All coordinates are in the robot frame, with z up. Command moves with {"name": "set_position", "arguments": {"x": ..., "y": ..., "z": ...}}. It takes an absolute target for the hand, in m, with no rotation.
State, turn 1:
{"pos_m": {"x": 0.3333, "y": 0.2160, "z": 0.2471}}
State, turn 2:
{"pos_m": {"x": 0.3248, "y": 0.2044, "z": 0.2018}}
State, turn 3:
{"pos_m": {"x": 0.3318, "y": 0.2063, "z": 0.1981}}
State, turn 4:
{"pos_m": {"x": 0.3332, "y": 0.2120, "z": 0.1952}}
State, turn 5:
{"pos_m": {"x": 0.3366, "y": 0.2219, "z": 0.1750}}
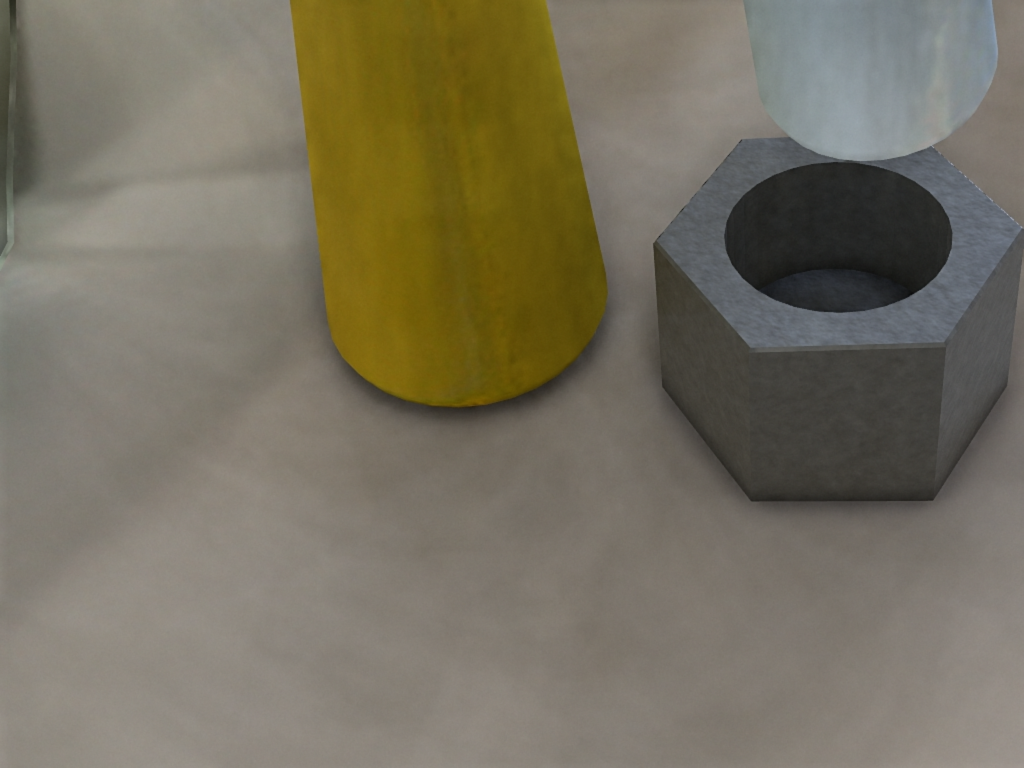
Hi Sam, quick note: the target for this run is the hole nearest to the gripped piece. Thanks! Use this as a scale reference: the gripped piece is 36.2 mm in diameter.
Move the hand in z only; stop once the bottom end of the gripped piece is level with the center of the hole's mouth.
{"name": "set_position", "arguments": {"x": 0.3366, "y": 0.2219, "z": 0.1427}}

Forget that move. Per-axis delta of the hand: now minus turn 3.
{"x": 0.0048, "y": 0.0156, "z": -0.0231}
